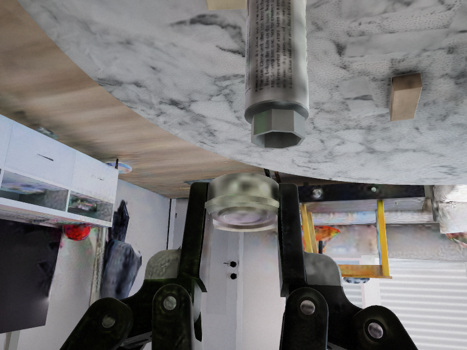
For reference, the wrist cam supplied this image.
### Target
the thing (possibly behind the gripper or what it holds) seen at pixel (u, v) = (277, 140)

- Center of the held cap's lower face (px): [243, 187]
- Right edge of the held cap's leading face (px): [279, 187]
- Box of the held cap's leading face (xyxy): [208, 172, 279, 200]
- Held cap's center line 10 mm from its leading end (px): [243, 211]
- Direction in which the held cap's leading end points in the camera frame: [0.03, -0.90, 0.43]
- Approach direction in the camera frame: [0.03, -0.96, 0.27]
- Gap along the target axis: 23 mm
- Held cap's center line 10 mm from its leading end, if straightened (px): [243, 212]
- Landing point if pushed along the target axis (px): [244, 134]
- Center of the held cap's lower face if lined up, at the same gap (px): [277, 192]

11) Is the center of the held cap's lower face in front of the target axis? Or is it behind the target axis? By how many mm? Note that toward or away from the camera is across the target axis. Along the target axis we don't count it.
In front, 7 mm

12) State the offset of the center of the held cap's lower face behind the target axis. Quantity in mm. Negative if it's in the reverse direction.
-7

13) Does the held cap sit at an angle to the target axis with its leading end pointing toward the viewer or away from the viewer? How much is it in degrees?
Away, 10°

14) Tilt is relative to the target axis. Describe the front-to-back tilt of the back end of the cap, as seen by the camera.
Leaning toward the camera
